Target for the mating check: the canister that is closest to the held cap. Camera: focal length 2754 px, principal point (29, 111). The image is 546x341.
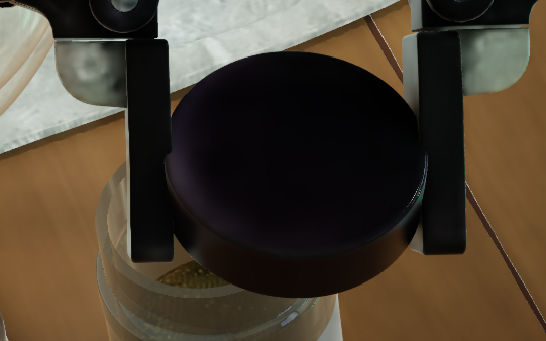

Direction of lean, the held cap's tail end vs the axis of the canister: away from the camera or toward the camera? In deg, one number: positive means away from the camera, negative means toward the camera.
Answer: -4.7
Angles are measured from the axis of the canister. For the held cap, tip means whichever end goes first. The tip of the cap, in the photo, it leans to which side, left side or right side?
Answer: left
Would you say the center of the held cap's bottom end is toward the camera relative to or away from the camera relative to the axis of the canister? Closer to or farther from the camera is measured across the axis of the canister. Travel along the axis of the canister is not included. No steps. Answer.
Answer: Toward
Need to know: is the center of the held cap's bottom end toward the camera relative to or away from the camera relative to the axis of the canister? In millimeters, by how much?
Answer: Toward, 3.2 mm
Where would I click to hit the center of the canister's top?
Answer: (205, 211)
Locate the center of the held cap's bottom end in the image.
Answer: (291, 193)
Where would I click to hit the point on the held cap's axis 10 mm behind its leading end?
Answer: (294, 156)
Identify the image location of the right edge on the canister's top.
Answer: (317, 196)
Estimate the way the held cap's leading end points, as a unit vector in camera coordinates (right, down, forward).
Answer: [0.02, 0.63, 0.77]
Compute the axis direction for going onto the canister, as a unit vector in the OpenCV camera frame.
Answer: [0.15, 0.68, 0.72]
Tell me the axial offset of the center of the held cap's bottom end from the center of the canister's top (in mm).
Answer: 5.3 mm
